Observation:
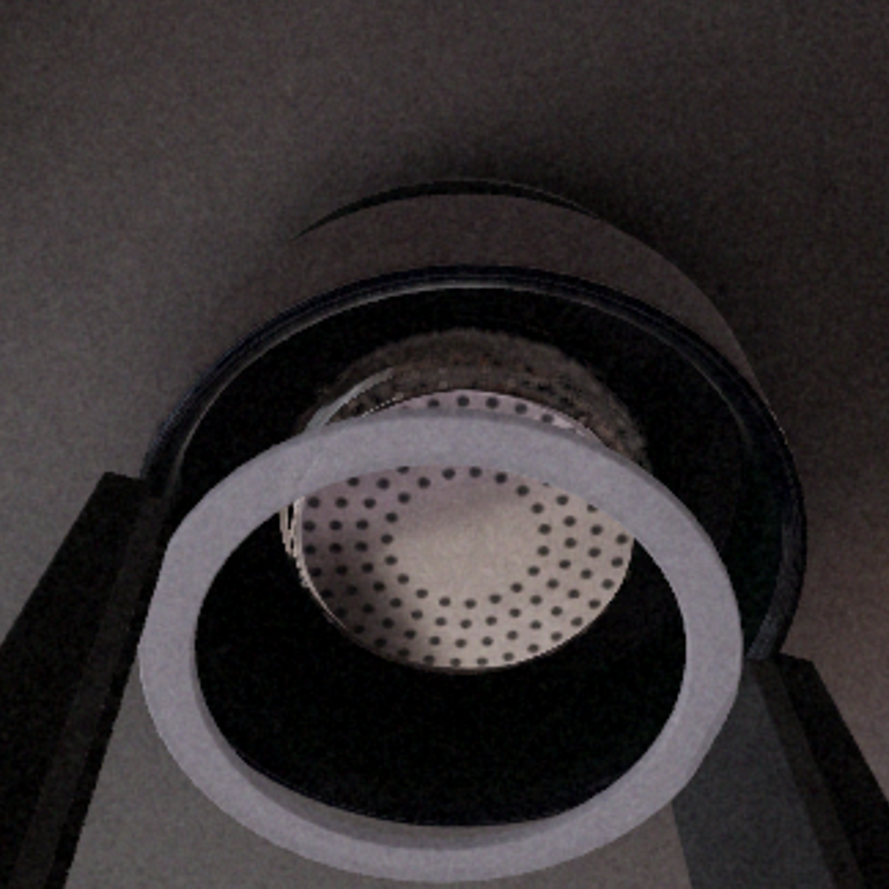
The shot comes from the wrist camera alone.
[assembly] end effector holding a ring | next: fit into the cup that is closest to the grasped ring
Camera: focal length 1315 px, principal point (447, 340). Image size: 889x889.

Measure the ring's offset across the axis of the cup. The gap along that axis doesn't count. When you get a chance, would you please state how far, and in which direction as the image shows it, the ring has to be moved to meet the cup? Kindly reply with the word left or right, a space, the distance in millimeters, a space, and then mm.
right 3.1 mm

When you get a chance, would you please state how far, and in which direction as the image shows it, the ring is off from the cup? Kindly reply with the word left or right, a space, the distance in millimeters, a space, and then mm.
left 3.1 mm

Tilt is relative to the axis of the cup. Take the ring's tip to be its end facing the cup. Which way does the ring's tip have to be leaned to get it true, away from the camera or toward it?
Away

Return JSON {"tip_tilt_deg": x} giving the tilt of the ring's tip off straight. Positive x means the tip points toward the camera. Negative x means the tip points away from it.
{"tip_tilt_deg": 2}

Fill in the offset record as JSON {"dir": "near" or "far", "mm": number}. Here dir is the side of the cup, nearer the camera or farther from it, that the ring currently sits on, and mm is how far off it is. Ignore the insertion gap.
{"dir": "far", "mm": 6.2}

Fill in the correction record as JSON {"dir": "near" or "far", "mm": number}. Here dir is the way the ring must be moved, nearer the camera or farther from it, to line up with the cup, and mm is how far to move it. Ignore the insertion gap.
{"dir": "near", "mm": 6.2}

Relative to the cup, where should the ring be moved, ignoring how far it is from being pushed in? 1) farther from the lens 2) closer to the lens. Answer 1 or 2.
2
